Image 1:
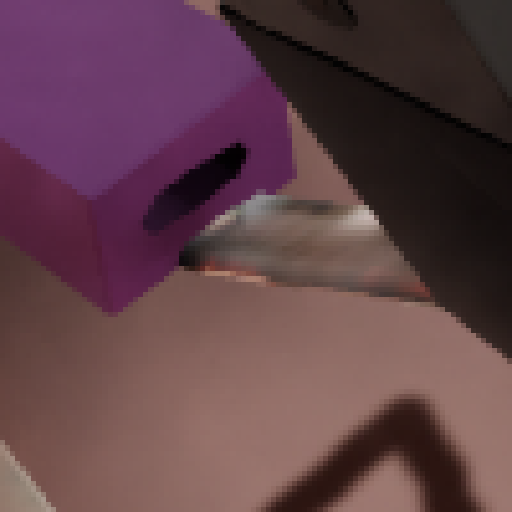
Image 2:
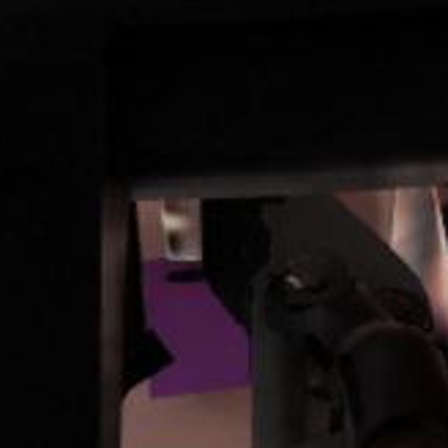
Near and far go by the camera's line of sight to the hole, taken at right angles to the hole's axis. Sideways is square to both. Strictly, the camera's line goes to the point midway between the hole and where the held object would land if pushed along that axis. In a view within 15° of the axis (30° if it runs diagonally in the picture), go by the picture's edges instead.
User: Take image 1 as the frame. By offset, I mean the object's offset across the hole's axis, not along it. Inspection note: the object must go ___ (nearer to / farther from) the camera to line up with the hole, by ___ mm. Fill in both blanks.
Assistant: Nearer to, 2.2 mm
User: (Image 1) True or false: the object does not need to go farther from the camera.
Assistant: True
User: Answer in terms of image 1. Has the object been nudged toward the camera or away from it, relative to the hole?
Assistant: Away from it
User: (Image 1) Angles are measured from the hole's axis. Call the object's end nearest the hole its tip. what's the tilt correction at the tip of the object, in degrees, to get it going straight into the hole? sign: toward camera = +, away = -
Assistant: +19°
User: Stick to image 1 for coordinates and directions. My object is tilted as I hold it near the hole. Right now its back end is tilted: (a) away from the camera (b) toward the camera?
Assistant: b
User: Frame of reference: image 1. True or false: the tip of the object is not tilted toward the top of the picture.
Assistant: True
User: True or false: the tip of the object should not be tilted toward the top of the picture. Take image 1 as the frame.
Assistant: False
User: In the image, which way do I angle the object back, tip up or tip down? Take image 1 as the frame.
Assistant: Tip up
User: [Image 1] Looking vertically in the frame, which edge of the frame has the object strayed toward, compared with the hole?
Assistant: The bottom edge
